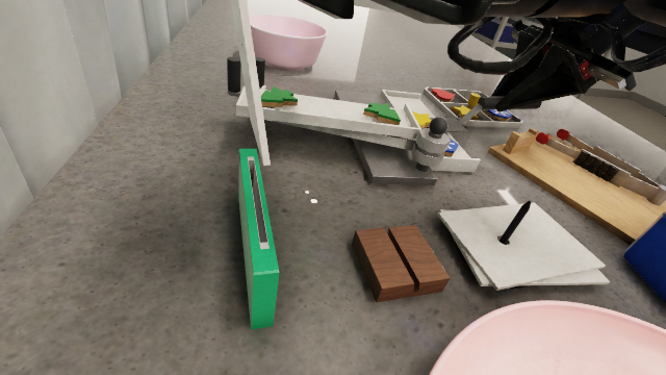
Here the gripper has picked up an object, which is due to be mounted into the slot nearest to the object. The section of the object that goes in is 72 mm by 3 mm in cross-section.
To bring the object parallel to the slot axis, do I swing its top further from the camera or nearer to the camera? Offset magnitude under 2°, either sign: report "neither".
Nearer
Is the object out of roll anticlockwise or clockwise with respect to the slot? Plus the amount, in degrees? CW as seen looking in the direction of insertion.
0°
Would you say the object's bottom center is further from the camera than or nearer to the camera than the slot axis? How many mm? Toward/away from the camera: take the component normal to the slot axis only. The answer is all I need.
0 mm
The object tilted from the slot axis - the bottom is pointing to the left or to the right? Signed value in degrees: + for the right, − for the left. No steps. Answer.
11
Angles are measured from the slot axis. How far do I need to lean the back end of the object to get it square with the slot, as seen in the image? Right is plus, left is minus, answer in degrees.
11°
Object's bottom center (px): (258, 138)
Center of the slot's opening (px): (256, 195)
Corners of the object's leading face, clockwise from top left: (250, 120), (255, 119), (270, 164), (263, 166)
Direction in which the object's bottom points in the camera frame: [0.04, 0.88, 0.47]
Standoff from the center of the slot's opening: 38 mm
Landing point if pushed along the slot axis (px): (256, 195)
